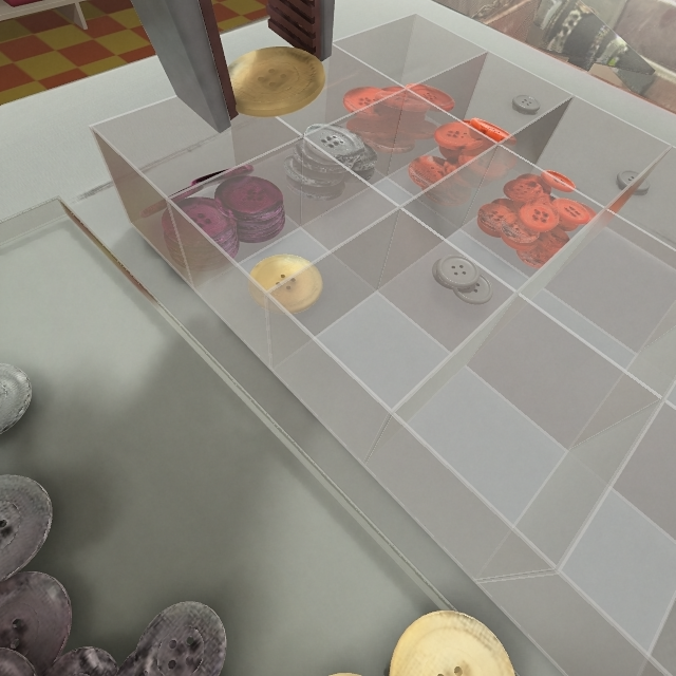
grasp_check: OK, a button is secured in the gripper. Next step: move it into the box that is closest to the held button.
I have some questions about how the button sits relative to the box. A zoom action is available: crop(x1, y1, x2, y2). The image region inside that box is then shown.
crop(150, 0, 520, 370)
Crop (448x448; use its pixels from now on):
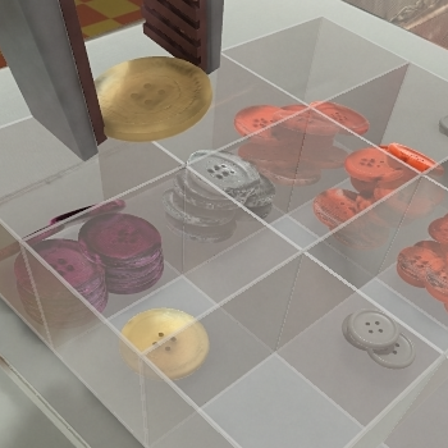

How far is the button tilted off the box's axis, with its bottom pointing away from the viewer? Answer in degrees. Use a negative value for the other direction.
4

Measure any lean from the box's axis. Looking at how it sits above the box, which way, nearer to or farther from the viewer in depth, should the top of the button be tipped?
Away from the viewer

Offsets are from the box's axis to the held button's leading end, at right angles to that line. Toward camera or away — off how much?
16.1 mm away from the camera.

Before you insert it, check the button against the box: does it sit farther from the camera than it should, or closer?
Farther

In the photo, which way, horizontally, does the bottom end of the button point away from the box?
Right
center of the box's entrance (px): [166, 246]
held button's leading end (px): [149, 104]
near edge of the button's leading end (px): [150, 144]
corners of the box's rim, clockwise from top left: [23, 241], [185, 166], [300, 250], [141, 352]
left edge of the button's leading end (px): [87, 111]
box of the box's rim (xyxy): [23, 166, 300, 352]
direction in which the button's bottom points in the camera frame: [0.06, 0.47, 0.88]
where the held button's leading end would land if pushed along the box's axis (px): [153, 206]
